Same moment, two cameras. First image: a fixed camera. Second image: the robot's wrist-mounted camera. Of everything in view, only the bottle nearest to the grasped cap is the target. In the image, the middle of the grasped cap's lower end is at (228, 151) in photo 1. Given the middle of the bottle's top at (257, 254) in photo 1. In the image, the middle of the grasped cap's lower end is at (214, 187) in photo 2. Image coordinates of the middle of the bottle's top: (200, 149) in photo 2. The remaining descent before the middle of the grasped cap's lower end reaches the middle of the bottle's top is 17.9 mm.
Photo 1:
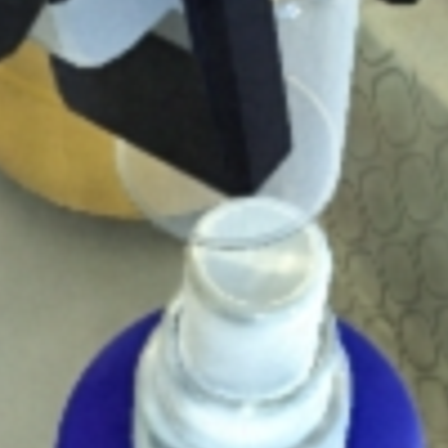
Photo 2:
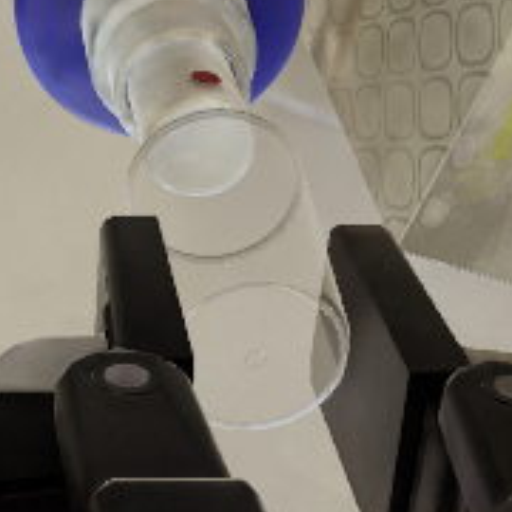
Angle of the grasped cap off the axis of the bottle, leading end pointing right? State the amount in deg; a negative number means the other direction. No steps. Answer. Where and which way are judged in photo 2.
+1
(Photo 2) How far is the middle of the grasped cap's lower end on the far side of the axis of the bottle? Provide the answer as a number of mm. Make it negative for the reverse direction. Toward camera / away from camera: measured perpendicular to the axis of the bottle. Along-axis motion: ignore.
-3.8
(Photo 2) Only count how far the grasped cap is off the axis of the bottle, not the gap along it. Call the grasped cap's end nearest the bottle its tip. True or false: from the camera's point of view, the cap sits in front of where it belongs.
True
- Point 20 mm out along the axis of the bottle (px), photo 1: (263, 152)
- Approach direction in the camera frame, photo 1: [0.17, 0.53, 0.83]
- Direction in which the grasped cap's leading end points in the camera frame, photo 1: [0.15, 0.50, 0.85]
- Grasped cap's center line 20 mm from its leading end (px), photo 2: (234, 273)
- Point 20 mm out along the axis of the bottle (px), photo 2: (220, 219)
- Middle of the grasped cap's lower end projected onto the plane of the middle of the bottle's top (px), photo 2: (196, 126)
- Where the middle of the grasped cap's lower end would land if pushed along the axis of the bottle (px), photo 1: (225, 242)
